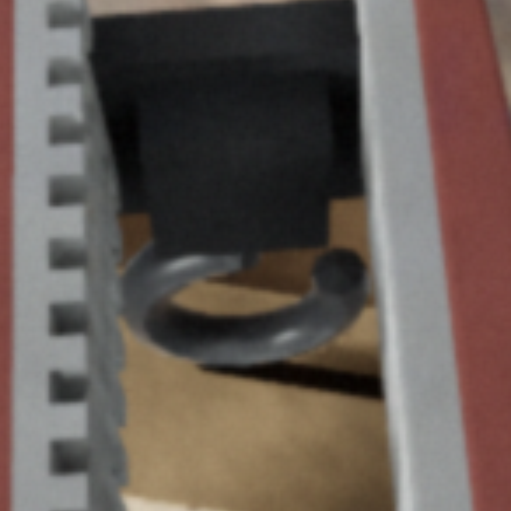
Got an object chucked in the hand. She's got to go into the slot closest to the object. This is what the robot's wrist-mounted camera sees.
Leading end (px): [245, 352]
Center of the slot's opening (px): [302, 358]
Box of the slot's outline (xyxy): [183, 315, 423, 401]
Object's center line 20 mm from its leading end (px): [238, 231]
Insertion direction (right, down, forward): [0.04, 0.20, 0.98]
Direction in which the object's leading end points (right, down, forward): [0.07, 0.49, 0.87]
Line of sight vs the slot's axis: 9°
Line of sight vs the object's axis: 27°
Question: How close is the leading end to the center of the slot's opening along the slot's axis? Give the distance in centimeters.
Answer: Hard to tell from nearly end-on: roughly 0.00 to 1.10 cm. A look from the side would settle it.
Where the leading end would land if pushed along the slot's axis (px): [244, 361]
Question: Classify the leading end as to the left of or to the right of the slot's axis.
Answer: Left
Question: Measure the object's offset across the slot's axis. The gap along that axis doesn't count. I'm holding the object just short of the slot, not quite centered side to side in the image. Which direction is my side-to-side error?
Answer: Leftward.
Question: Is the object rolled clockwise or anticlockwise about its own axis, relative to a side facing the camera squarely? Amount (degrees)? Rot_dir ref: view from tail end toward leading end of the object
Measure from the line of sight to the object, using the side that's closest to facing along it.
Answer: 1° anticlockwise
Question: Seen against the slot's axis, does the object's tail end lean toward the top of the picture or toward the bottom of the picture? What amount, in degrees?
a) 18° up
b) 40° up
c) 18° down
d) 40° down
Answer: a
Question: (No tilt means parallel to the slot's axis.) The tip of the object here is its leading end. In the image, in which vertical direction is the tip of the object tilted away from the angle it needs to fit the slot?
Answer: Down
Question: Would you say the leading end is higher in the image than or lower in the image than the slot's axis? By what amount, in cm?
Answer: 0.02 cm lower
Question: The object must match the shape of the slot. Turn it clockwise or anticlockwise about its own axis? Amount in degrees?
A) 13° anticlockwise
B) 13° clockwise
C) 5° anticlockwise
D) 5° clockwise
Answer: B
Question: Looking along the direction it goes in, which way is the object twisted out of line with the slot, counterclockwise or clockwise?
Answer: It's twisted 13° counterclockwise out of line.
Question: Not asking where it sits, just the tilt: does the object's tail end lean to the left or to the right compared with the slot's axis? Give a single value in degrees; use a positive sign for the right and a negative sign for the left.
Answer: -2
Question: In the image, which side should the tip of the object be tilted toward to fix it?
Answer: Left
